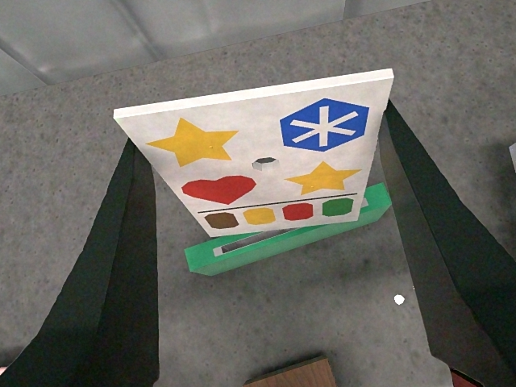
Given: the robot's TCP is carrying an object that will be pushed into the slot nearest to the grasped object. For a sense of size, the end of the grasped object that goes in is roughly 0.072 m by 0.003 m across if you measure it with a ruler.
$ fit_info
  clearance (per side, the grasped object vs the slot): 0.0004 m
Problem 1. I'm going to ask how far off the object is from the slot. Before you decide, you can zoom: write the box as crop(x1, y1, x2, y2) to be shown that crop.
crop(110, 40, 390, 320)
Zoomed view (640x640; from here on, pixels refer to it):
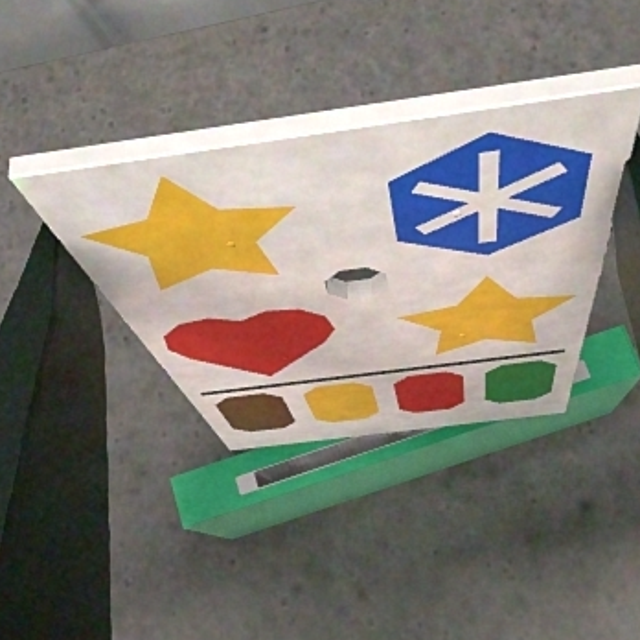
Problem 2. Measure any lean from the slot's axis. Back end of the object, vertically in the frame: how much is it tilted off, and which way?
9.0°, up
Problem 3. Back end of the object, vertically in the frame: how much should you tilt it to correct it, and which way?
9.0°, down
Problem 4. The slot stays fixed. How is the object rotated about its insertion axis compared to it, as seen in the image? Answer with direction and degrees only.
clockwise 12.3 degrees
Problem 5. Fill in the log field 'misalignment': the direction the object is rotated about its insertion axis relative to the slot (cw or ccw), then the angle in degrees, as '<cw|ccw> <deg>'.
cw 12.3
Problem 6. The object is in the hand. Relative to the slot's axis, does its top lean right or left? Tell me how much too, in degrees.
0.8° left
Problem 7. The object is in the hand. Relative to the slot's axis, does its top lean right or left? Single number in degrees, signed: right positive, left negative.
-0.8
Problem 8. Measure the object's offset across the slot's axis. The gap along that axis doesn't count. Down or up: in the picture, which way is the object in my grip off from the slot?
down
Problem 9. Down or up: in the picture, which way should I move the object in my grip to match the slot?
up
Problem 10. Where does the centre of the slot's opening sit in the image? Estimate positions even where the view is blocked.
[411, 427]
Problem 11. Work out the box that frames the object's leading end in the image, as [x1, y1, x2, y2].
[230, 399, 564, 450]
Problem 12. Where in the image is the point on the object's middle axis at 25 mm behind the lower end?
[383, 382]
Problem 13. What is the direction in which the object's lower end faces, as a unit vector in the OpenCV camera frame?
[0.14, 0.40, 0.91]
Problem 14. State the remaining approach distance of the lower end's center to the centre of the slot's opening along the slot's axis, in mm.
Hard to tell from nearly end-on: roughly 2 to 23 mm. A look from the side would help.
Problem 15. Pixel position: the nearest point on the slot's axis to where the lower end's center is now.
[409, 422]
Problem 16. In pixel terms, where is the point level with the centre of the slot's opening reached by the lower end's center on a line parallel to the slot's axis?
[396, 431]
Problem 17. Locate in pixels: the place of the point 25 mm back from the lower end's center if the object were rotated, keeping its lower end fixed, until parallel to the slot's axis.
[385, 402]
